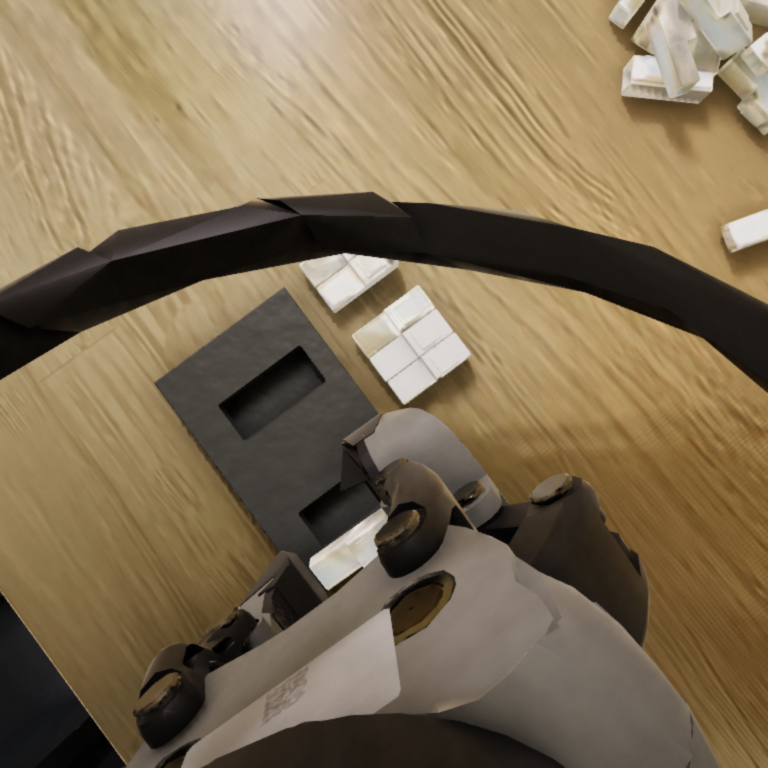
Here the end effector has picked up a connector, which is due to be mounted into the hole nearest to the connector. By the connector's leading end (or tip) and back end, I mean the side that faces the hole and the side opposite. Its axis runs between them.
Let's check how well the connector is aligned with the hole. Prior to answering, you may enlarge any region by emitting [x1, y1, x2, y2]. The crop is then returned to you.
[230, 400, 500, 670]
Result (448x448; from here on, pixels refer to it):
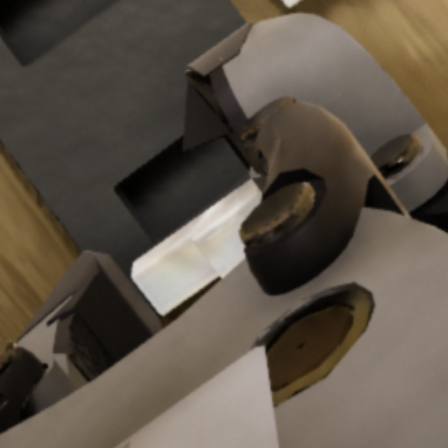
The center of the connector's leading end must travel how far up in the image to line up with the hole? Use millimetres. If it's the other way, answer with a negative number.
11.5
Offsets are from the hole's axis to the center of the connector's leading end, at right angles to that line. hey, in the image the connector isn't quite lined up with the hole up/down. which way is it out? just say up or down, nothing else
down
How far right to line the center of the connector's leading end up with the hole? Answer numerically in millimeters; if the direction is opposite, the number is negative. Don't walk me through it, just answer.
-1.1
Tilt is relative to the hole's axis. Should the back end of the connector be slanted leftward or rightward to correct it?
It should be slanted leftward.
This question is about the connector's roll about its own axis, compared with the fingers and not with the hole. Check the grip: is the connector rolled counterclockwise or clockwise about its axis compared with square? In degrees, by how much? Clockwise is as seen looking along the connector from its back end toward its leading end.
1° clockwise
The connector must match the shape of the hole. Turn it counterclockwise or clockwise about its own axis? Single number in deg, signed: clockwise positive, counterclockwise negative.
-1
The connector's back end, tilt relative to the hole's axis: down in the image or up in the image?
down
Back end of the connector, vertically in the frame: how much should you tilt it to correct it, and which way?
10°, up
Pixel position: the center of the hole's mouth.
(202, 167)
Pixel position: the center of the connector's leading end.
(207, 239)
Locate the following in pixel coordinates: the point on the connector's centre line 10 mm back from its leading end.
(209, 262)
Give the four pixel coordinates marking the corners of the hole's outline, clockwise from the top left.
(112, 188), (248, 86), (292, 146), (156, 248)
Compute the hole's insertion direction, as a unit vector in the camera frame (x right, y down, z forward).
[-0.02, 0.03, 1.00]
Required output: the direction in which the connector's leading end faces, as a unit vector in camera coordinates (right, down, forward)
[-0.07, -0.14, 0.99]
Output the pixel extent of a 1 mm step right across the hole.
5.6
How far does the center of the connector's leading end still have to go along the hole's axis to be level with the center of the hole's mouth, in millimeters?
Unclear from nearly end-on: about 3 to 23 mm. A look from the side would settle it.
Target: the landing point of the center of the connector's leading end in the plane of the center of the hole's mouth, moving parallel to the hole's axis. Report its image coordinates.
(208, 232)
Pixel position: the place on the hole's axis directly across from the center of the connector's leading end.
(201, 171)
